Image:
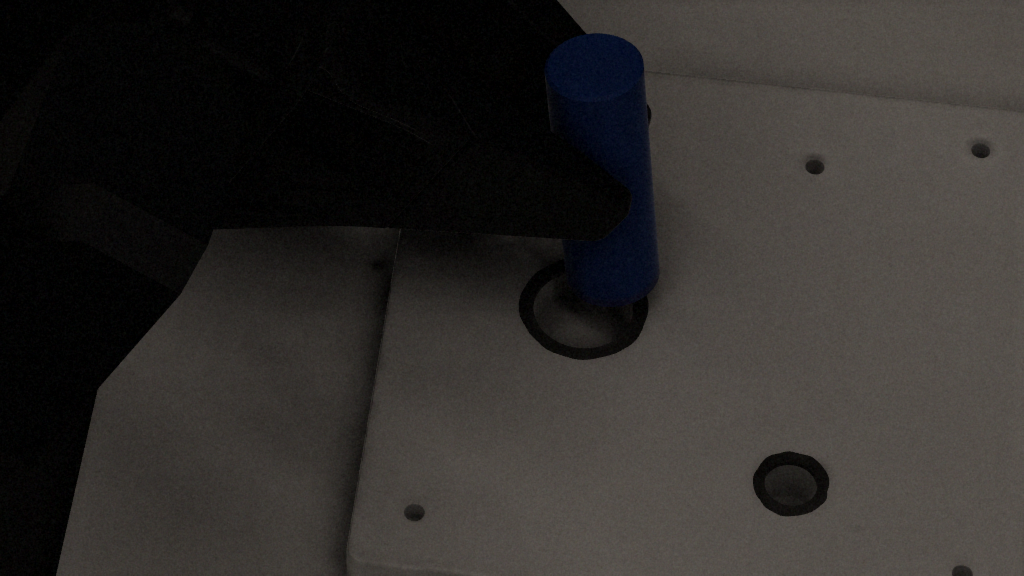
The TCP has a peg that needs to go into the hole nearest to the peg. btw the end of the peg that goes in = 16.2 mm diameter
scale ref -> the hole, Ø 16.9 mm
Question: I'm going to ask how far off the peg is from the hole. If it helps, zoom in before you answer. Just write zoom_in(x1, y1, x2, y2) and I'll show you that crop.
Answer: zoom_in(430, 40, 850, 460)
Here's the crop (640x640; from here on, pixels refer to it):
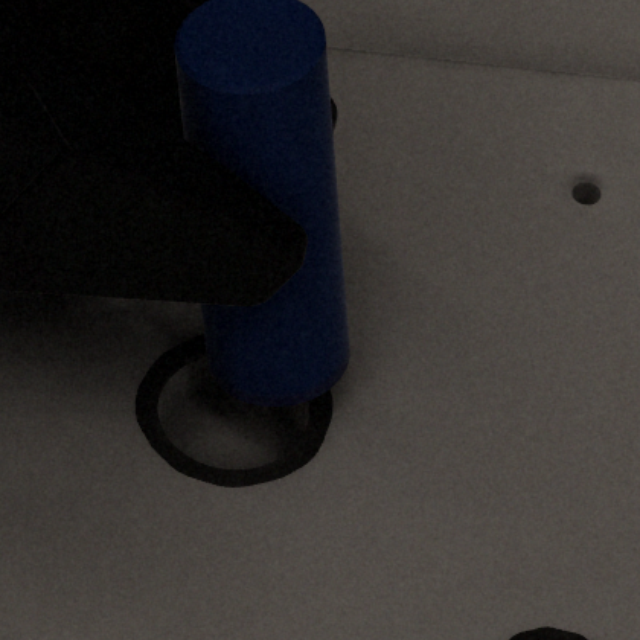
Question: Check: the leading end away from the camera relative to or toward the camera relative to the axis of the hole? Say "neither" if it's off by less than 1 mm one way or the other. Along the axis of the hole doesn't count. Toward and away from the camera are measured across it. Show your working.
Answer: Leading end at (278, 357), hole at (233, 408)
Gap along the axis ≈ 2.5 mm
Pushed straight in, it lands at (277, 371)
Its miss has a component of 41.1 px away from the camera
Scale that way ≈ 7.02 px/mm
Offset = 41.1 / 7.02 = 5.9 mm
Final answer: Away
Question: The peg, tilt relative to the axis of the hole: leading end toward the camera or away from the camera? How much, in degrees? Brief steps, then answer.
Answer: If it were straight, the peg would be seen about 38° from end-on
It's seen about 44° from end-on
Its tail end leans 44 - 38 = 6° away from the camera, so its leading end points toward the camera
Final answer: 6° toward
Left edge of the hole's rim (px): (157, 401)
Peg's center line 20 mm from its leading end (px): (267, 232)
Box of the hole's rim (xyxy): [158, 349, 308, 469]
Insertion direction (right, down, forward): [-0.04, 0.61, 0.79]
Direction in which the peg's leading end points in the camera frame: [0.08, 0.69, 0.72]
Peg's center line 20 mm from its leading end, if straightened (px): (289, 246)
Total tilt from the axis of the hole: 9°
